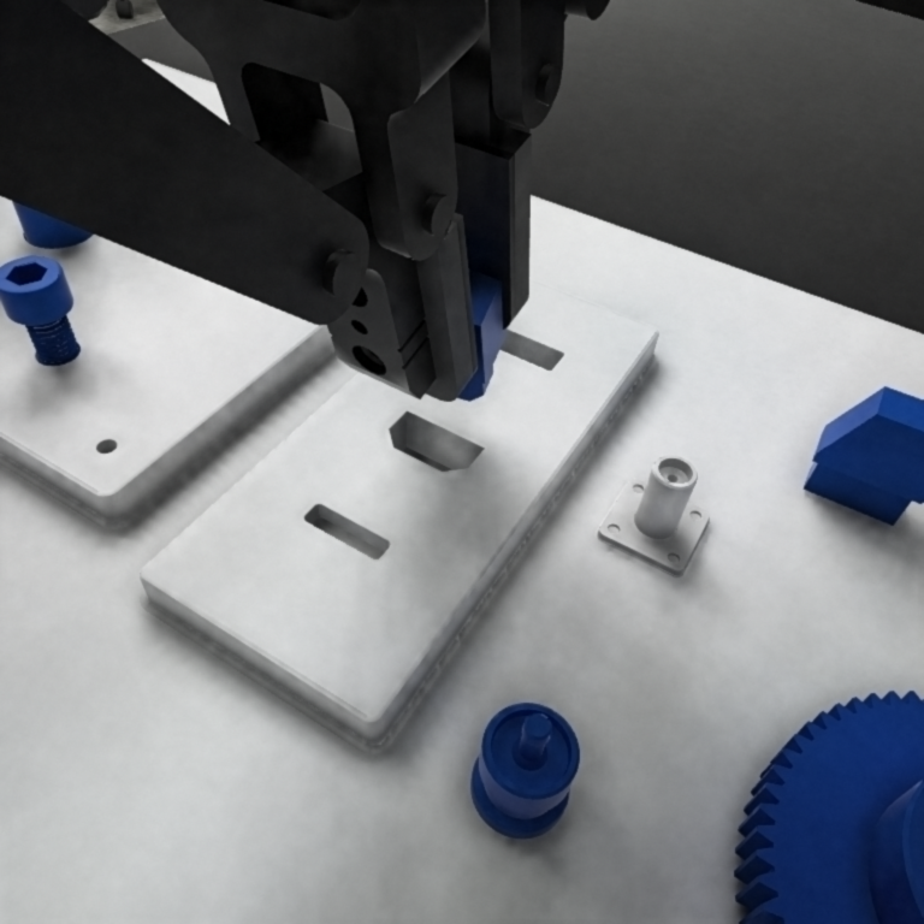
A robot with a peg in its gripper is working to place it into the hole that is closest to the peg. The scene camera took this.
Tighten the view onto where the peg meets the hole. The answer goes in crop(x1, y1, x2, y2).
crop(360, 330, 550, 520)
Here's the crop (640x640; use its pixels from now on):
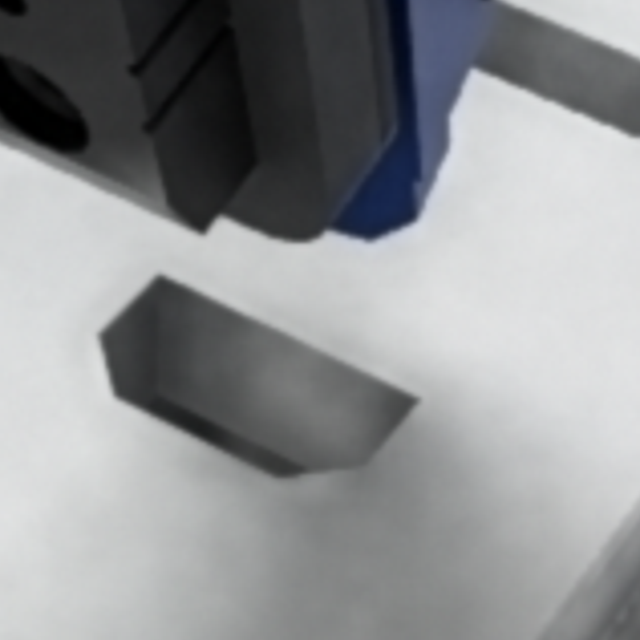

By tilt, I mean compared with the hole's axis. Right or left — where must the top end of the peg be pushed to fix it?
It must be pushed to the right.

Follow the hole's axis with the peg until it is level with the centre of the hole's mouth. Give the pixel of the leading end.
(286, 294)

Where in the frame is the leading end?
(294, 162)

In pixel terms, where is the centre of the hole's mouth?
(242, 384)

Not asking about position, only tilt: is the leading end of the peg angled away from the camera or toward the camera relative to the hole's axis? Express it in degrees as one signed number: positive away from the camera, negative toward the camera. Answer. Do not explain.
11

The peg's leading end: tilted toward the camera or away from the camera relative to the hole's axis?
away

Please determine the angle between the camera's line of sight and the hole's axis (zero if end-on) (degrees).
44

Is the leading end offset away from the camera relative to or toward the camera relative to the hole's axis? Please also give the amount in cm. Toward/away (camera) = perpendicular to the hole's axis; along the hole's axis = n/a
0.8 cm away

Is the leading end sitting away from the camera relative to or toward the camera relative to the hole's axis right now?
away

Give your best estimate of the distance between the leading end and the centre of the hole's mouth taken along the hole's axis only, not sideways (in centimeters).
1.1
